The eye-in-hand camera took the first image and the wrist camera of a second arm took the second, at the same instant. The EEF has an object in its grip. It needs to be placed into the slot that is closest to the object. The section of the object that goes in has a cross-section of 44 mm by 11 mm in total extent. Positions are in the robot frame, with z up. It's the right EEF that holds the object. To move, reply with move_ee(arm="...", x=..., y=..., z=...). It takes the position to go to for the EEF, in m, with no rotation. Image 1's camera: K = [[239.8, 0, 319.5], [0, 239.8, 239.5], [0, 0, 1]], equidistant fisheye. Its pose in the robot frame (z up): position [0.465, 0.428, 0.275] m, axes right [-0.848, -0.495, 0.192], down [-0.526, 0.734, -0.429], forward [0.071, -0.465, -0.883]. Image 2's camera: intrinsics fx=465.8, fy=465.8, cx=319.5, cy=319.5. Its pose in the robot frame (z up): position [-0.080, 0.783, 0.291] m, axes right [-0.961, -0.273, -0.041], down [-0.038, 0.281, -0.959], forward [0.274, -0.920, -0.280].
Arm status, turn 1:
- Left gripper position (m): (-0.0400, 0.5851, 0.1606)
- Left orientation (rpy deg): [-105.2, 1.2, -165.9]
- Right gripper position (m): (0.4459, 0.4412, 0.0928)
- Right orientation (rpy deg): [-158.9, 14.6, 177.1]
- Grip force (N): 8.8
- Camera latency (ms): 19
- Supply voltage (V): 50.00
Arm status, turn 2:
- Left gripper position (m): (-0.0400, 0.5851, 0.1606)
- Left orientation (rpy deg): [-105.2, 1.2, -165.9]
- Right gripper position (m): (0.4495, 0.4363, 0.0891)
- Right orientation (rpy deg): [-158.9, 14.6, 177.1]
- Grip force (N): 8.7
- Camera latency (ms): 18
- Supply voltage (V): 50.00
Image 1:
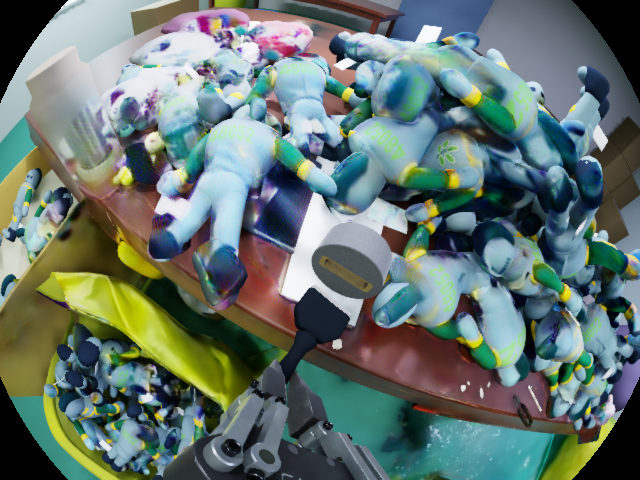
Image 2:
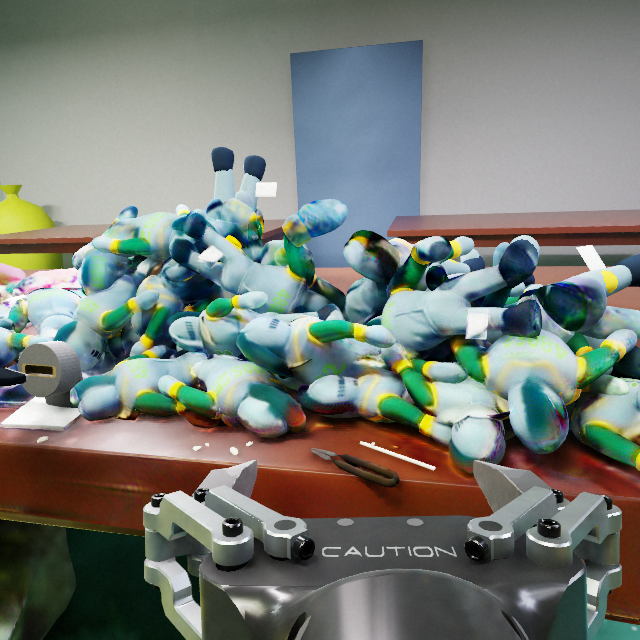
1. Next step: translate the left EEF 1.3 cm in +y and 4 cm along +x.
move_ee(arm="left", x=0.0000, y=0.5981, z=0.1606)
